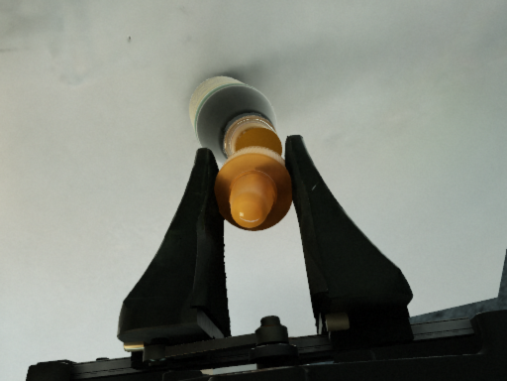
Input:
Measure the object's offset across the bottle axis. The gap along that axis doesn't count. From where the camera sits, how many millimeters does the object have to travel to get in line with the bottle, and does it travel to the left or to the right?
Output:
11.0 mm, to the right

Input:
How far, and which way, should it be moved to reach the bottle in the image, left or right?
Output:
11.0 mm right

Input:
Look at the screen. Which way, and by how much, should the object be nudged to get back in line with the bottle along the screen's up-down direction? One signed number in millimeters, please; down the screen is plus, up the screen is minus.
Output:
-2.1 mm

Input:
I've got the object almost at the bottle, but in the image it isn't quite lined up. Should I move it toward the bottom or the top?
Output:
top

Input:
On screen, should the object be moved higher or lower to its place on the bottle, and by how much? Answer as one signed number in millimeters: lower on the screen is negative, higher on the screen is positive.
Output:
+2.1 mm

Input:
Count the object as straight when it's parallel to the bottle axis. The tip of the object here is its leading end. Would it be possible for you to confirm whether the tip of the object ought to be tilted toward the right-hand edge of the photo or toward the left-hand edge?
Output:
It ought to be tilted toward the left-hand edge.

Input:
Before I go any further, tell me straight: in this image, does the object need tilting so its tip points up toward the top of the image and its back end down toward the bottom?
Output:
Yes

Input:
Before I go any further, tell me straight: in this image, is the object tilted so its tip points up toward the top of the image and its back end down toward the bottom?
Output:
No
